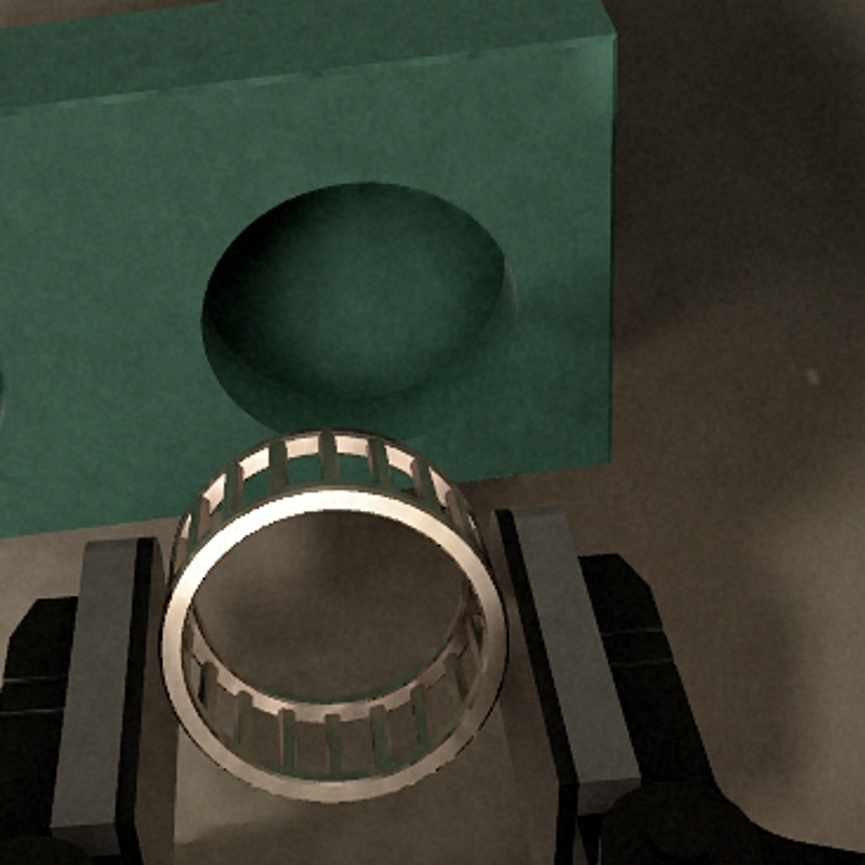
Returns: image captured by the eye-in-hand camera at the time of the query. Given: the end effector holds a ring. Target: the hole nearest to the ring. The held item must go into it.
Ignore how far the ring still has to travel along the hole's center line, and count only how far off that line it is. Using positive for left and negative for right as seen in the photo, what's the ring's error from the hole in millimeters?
+6.8 mm

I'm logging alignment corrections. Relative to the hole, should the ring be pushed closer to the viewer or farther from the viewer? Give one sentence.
It should be pushed closer to the viewer.

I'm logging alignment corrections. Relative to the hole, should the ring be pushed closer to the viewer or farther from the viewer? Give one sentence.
It should be pushed closer to the viewer.

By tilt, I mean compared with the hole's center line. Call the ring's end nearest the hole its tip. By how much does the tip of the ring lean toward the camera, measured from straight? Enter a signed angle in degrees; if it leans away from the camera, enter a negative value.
-19°

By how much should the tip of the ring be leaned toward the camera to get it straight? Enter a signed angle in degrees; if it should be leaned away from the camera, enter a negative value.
19°
